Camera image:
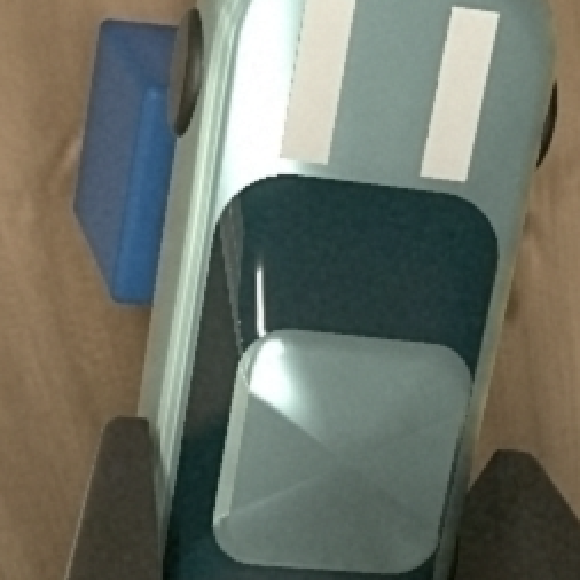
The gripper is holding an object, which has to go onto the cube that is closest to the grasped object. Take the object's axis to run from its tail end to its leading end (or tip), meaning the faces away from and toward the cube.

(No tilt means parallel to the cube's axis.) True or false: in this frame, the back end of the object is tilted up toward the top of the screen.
True

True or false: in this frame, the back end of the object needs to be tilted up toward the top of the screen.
False

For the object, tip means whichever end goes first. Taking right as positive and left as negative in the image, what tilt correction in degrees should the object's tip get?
-6.6°

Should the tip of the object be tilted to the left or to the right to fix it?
The tip should be tilted to the left.

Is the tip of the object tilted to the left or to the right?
The tip is tilted to the right.
